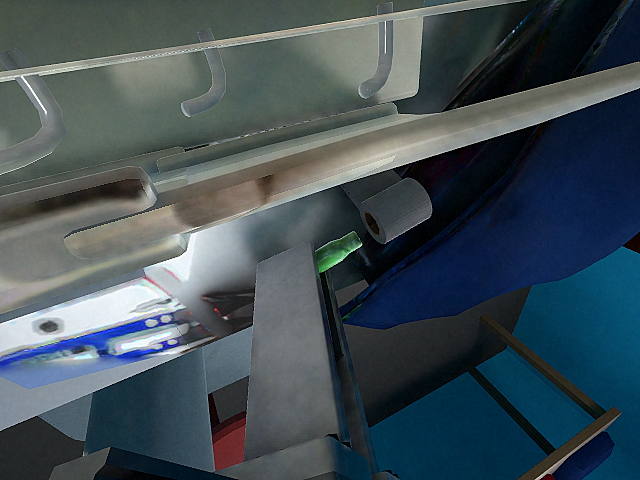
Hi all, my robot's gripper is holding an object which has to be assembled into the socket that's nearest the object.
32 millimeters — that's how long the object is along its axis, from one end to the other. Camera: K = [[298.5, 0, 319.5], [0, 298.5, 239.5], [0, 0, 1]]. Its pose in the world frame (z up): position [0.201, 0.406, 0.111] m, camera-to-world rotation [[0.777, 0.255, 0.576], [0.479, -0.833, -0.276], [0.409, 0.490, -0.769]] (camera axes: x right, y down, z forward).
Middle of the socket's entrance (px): (372, 223)
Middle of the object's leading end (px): (358, 237)
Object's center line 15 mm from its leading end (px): (332, 253)
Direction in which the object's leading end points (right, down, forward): [0.85, -0.52, -0.13]
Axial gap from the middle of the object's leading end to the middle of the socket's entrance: 6.4 mm
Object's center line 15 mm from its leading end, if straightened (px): (332, 252)
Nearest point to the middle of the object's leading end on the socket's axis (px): (360, 230)
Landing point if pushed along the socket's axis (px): (369, 231)
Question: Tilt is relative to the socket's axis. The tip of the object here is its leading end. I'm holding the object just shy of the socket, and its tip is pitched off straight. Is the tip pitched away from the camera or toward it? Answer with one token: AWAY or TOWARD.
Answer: TOWARD
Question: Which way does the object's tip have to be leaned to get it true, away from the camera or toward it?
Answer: Away
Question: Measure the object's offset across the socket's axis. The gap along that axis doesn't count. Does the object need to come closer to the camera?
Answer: Yes.
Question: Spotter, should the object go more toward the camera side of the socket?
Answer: Yes
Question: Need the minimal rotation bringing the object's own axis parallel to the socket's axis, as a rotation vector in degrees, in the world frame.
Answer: [-9, 7, -12]
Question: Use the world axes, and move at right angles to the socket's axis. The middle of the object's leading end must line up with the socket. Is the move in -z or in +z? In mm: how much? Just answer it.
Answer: 4.8 mm +z
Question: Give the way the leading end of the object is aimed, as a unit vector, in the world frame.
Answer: [0.45, 0.87, 0.19]
